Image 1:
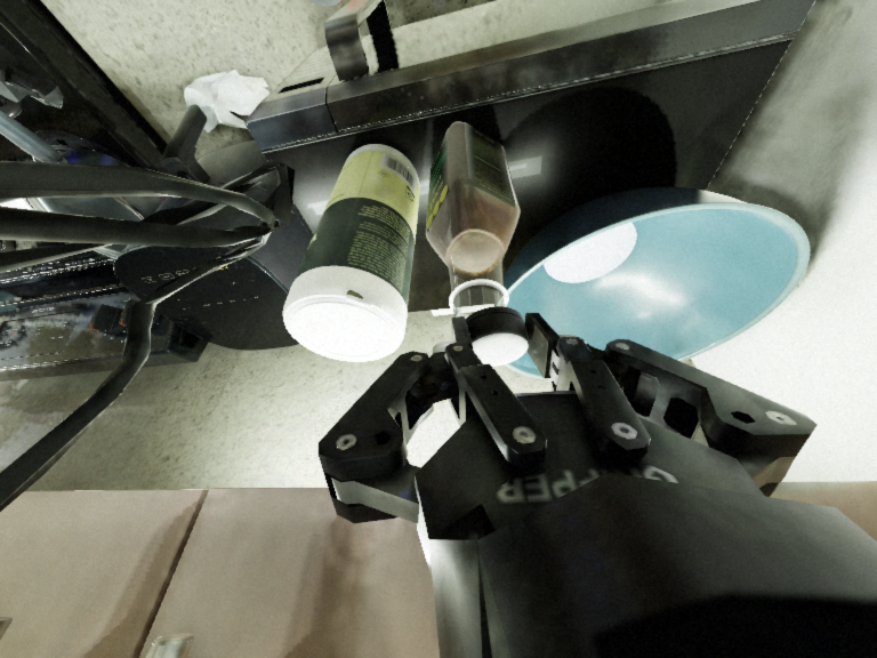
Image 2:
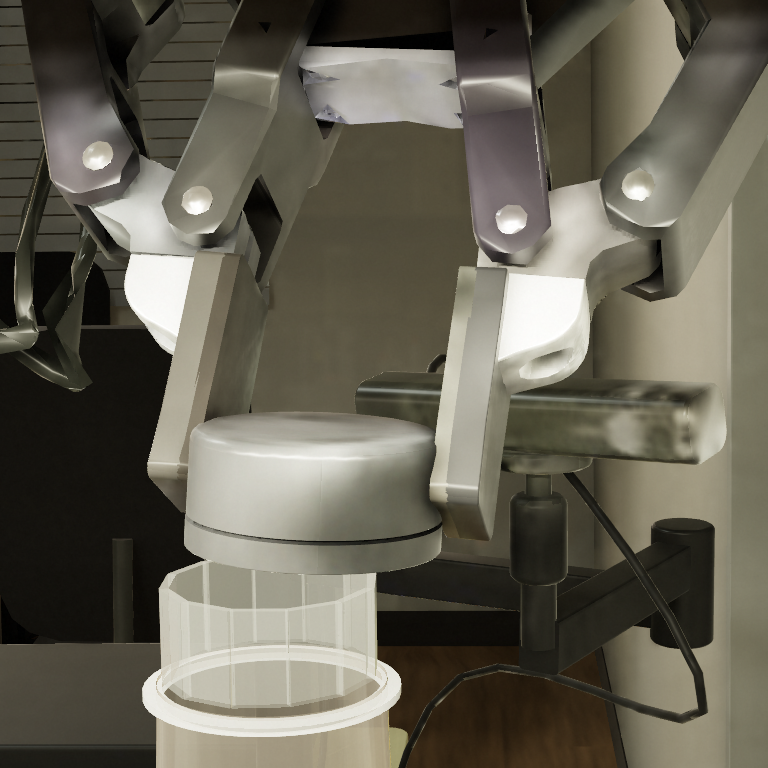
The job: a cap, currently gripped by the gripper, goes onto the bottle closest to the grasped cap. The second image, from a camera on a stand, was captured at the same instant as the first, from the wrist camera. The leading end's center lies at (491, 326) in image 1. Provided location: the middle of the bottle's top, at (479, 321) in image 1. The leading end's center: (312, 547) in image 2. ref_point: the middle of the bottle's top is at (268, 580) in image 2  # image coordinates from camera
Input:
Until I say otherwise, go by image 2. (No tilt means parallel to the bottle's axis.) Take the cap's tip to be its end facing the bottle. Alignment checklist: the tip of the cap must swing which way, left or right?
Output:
right
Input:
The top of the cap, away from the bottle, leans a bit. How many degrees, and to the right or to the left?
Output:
4° to the right
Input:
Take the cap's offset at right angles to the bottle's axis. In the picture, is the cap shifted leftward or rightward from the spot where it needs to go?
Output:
It's shifted rightward.
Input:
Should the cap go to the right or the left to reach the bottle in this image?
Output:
The left
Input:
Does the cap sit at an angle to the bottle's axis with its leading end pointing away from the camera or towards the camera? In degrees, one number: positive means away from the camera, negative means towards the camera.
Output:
-1
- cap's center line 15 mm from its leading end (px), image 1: (495, 346)
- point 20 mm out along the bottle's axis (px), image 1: (482, 348)
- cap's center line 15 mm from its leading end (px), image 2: (318, 449)
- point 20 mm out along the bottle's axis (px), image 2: (265, 449)
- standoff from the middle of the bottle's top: 4.9 mm
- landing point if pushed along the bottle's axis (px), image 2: (313, 579)
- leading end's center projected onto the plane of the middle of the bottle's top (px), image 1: (490, 320)
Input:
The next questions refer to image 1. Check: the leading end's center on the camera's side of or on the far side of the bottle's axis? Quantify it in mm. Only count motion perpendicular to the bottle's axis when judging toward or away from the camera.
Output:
camera's side, 0.2 mm
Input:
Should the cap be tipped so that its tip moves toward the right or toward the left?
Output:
Its tip should move toward the right.
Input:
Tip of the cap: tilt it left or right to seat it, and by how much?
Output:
Right by 4°
